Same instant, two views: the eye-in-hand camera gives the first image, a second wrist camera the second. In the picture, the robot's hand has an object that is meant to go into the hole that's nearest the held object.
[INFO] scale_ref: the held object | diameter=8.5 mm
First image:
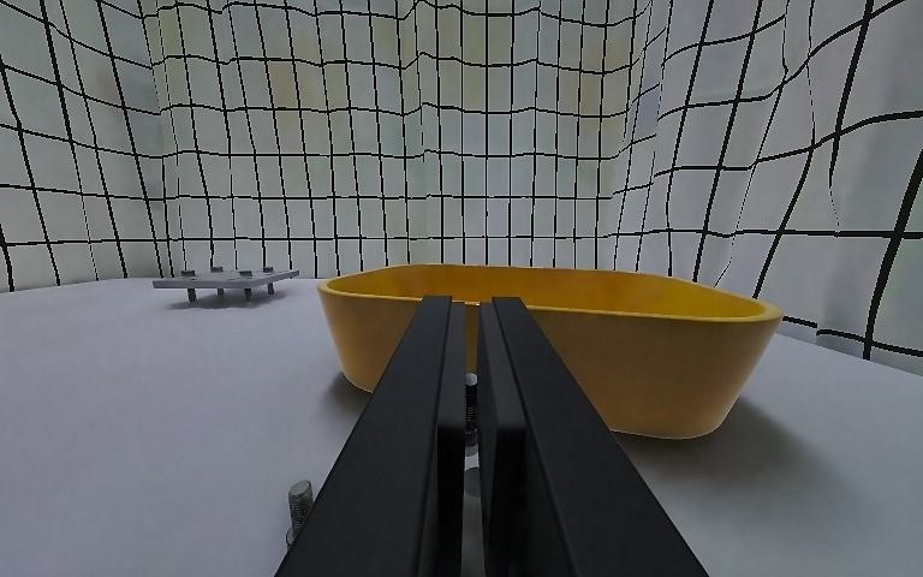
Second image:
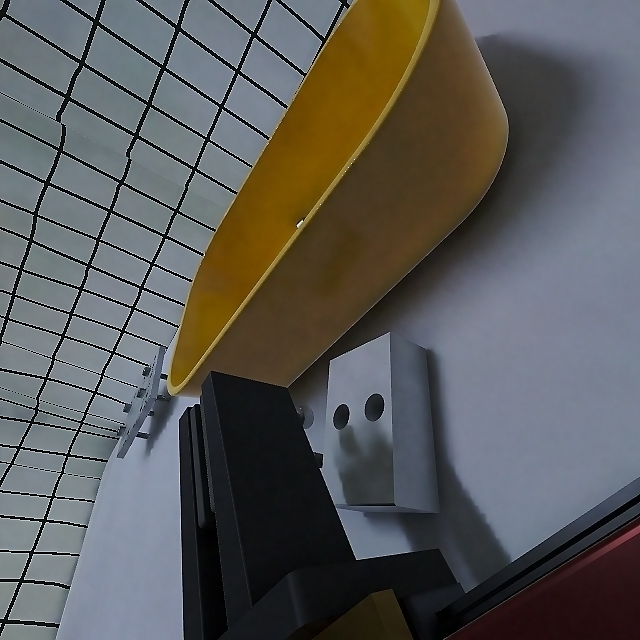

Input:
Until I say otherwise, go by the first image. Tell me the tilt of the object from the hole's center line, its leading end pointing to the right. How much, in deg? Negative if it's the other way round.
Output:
-1

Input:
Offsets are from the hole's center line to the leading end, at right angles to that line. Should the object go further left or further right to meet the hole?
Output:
right

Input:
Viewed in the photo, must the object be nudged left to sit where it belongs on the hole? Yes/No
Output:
No

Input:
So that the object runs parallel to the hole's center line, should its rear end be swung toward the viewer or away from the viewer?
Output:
Away

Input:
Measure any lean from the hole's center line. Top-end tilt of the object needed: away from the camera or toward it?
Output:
The top end needs tilting 20° away from the camera.

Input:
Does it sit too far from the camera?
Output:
No.

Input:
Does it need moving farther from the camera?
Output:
Yes.
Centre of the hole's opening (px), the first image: x=477, y=481
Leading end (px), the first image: x=467, y=441
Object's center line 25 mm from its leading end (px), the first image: x=470, y=382
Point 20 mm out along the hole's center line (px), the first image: x=479, y=422
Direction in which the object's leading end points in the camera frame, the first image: [-0.02, 0.86, 0.51]
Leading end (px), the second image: x=306, y=417
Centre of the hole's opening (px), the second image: x=341, y=416
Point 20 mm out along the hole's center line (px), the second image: x=299, y=404
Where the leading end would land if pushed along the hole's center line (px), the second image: x=337, y=426
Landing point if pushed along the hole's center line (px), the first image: x=466, y=486

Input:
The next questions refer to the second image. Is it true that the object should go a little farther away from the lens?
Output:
No

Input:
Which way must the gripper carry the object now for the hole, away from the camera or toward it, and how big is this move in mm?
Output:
Toward the camera, 1 mm.
